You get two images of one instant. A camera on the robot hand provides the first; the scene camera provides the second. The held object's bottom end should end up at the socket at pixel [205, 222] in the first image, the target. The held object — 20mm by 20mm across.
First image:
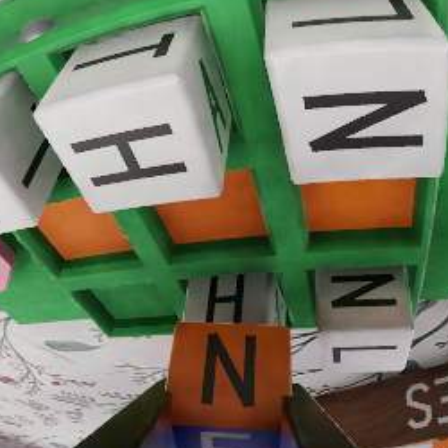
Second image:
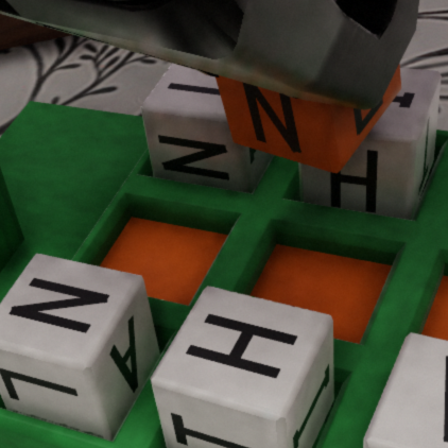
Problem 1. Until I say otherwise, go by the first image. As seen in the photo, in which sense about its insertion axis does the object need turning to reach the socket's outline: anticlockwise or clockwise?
anticlockwise

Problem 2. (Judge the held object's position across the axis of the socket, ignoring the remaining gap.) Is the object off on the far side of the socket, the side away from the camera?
Yes

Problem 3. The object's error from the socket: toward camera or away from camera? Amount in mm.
Away from camera, 11.6 mm.

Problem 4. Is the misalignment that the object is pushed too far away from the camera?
Yes

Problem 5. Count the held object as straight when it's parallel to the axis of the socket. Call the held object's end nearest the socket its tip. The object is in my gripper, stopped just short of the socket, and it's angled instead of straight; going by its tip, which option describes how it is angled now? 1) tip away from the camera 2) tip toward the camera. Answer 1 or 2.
1

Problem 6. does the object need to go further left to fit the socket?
yes
